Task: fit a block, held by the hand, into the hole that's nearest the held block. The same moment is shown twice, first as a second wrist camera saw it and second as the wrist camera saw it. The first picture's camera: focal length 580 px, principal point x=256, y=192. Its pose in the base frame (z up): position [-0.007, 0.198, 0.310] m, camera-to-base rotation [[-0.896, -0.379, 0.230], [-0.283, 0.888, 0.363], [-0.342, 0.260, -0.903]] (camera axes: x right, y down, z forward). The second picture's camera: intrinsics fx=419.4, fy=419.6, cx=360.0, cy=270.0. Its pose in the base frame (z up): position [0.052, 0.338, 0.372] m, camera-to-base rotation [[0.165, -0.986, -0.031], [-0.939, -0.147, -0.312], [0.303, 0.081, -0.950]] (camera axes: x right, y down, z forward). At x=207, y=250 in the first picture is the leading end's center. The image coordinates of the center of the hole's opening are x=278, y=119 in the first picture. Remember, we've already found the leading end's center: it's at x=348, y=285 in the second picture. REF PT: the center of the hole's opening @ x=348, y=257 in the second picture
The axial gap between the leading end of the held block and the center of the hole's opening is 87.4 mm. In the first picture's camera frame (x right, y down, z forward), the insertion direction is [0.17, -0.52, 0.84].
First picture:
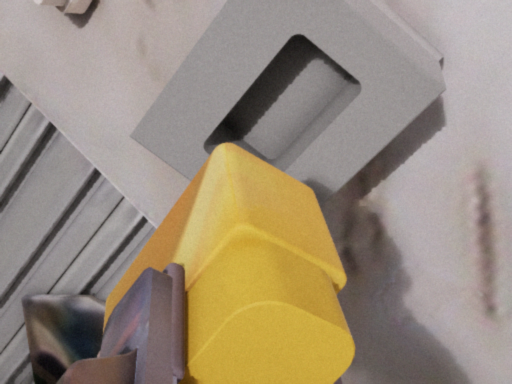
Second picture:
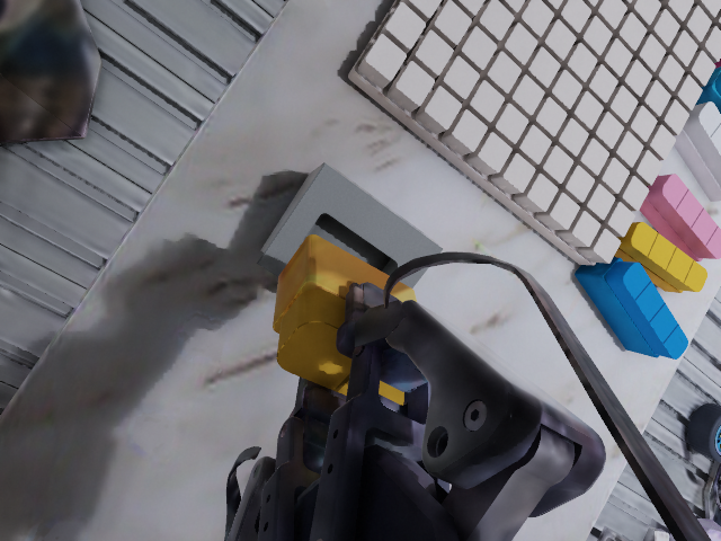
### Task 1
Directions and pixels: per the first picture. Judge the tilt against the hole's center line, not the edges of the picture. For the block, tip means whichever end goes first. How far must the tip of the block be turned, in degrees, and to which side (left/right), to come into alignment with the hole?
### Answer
17 degrees, right
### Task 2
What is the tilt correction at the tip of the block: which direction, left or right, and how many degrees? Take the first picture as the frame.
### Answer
Right, 17°
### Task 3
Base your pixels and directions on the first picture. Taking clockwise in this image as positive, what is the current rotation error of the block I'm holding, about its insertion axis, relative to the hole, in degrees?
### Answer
-2°
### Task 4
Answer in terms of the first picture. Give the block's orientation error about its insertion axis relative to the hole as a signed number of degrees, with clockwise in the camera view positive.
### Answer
-2°
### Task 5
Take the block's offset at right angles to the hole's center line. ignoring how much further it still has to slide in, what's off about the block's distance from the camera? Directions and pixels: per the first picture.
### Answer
it's too far
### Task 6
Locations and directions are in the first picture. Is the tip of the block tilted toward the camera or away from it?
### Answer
away
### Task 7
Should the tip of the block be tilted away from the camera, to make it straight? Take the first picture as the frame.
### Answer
No
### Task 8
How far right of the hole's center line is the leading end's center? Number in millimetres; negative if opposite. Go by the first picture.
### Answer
-6.9
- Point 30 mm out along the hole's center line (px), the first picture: x=266, y=153
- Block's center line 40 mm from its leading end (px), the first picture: x=218, y=356
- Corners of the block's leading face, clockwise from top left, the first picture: x=222, y=136, x=320, y=192, x=194, y=342, x=101, y=305
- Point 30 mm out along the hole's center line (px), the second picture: x=349, y=269
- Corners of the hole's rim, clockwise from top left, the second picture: x=323, y=210, x=400, y=264, x=371, y=301, x=295, y=251
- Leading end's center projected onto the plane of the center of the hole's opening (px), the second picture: x=344, y=246
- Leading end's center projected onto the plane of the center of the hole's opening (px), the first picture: x=258, y=122
